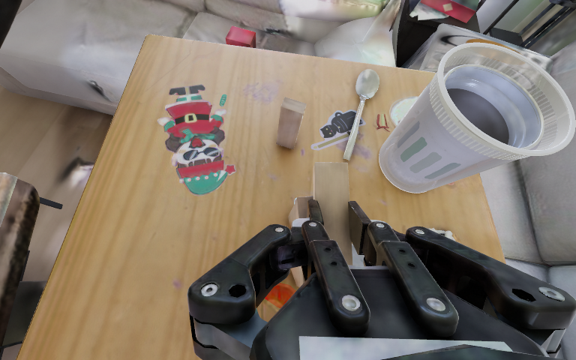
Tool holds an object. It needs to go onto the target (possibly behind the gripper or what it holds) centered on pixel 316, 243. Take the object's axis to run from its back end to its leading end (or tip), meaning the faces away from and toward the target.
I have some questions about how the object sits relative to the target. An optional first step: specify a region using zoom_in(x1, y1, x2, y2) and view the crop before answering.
zoom_in(200, 90, 470, 360)
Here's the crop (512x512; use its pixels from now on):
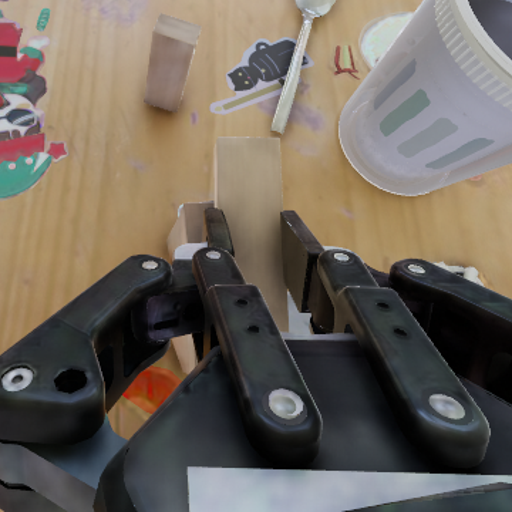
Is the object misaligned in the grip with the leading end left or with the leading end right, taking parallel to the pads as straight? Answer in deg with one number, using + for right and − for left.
1
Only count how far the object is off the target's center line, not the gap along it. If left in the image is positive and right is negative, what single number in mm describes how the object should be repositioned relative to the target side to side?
+9.3 mm
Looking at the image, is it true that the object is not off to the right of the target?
No
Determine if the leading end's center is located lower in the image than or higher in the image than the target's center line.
Higher
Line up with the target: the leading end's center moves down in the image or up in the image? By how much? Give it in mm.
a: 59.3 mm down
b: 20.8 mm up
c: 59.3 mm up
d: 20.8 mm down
d
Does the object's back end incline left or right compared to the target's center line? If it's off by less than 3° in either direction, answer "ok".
Left
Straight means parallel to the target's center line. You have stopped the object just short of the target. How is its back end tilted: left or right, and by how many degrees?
Left, 7°
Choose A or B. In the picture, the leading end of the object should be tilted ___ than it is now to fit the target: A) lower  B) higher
A
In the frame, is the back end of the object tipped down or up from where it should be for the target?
down
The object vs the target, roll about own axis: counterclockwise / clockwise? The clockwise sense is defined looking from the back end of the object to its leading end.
Clockwise
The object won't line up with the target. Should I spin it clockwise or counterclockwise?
Spin it 4° counterclockwise.
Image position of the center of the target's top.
(220, 291)
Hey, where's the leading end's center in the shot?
(245, 236)
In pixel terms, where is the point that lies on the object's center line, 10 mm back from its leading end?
(249, 233)
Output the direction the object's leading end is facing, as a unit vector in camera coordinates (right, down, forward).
[0.01, 0.26, 0.96]
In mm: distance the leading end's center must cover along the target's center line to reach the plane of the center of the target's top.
Unclear when looking along the axis: about 0 to 12 mm. A side view would help.
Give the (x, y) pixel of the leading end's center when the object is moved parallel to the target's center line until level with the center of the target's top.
(239, 241)
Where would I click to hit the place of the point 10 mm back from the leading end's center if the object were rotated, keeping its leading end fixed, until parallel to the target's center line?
(252, 231)
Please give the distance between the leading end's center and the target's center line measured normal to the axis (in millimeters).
22.8
